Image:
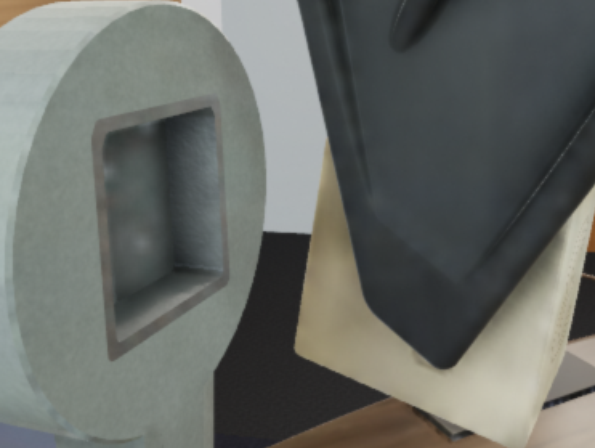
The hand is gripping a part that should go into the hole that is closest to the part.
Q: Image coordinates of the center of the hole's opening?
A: [170, 213]

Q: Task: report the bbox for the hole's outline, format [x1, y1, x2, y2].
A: [100, 99, 223, 351]

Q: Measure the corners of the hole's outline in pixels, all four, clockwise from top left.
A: [100, 135], [213, 99], [223, 274], [117, 351]

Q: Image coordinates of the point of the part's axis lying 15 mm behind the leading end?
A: [458, 248]

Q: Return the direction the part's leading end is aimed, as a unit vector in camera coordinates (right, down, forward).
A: [-0.91, -0.21, 0.36]

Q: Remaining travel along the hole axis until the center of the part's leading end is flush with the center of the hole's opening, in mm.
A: 33.7 mm

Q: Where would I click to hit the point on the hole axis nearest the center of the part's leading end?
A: [369, 231]

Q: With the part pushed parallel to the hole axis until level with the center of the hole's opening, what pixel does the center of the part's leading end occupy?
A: [147, 200]

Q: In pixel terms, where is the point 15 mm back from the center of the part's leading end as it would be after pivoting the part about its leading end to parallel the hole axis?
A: [461, 226]

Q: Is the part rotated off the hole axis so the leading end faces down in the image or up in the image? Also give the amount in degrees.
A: 11.0° up

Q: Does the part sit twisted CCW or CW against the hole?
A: It sits twisted 2.3° CW.

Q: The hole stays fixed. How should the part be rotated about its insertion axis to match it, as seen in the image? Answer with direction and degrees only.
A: counterclockwise 2.3 degrees

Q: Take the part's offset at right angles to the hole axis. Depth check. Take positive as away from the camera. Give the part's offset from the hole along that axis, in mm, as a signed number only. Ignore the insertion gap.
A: -6.6

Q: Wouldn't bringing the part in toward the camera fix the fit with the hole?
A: No

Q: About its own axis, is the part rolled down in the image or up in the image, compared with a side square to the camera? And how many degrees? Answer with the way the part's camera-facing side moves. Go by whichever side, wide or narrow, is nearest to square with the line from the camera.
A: 20.6° down

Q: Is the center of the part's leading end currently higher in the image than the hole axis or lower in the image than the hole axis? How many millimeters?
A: 1.7 mm higher

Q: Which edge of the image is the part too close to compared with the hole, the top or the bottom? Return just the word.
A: top
